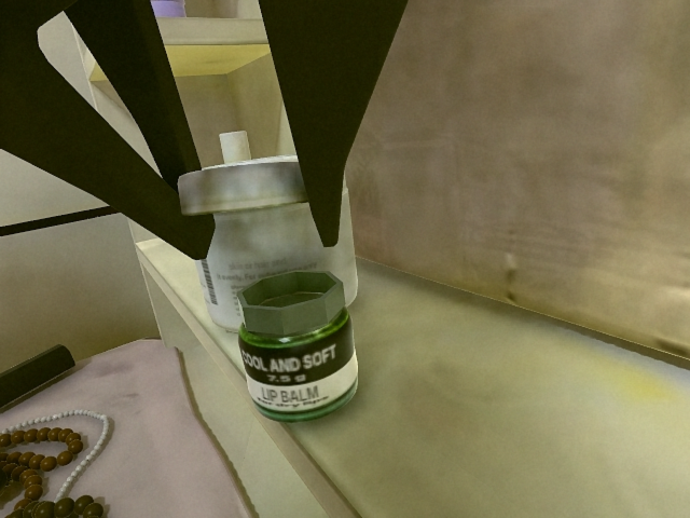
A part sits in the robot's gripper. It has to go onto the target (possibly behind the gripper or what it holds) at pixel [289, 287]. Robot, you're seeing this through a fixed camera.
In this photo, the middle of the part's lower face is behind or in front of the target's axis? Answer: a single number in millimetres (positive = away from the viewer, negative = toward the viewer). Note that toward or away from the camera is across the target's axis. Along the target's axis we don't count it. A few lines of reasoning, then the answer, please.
Bottom at (253, 208), target at (289, 287)
Gap along the axis ≈ 21.1 mm
Pushed straight on, it lands at (268, 289)
Its miss has a component of 2.2 px away from the viewer
Scale that way ≈ 1.34 px/mm
Offset = 2.2 / 1.34 = 1.6 mm
So: 1.6

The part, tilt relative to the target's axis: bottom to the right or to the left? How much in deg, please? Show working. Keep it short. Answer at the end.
Bottom at (253, 208)
10 mm back along its center line: (247, 166)
If it were straight, that would be at (245, 166)
The difference has a component of 1.6 px to the right
At about 4.31 px/mm, that's 1.6 / 4.31 = 0.4 mm
Its top leans asin(0.4 / 10) = 2° that way, so its bottom points to the left
So: left, 2 degrees

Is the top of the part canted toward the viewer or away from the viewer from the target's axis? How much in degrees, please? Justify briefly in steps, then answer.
If it were straight, the part would be seen about 81° from end-on
It's seen about 90° from end-on
Its top leans 90 - 81 = 9° away from the viewer, so its bottom points toward the viewer
So: away, 9 degrees
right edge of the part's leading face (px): (320, 200)
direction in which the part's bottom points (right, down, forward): [0.11, 0.98, 0.14]
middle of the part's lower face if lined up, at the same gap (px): (275, 206)
